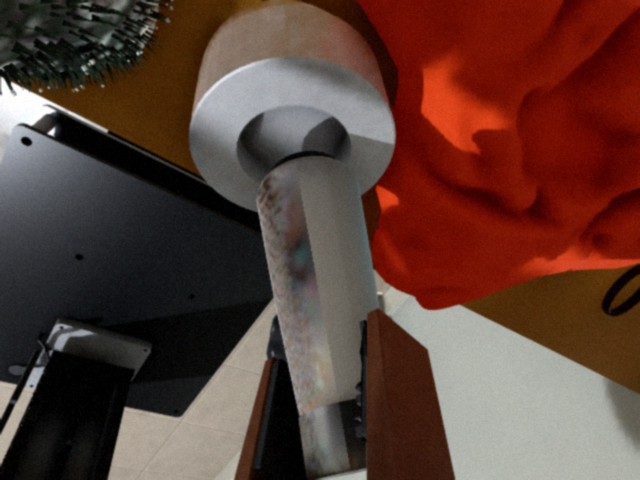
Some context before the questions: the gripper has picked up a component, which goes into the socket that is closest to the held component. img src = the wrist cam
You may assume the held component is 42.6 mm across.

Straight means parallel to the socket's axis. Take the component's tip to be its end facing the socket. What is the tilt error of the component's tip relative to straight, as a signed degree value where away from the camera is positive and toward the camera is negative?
-5.7°
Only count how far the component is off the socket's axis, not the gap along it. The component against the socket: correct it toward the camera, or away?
toward the camera
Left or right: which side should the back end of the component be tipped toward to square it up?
Left
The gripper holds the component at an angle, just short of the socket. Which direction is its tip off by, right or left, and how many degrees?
Left, 4.9 degrees
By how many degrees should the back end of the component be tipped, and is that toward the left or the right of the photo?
4.9°, toward the left.
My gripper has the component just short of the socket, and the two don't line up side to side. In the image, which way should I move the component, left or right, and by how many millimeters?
Left, 3.7 mm
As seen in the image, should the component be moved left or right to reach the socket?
Left
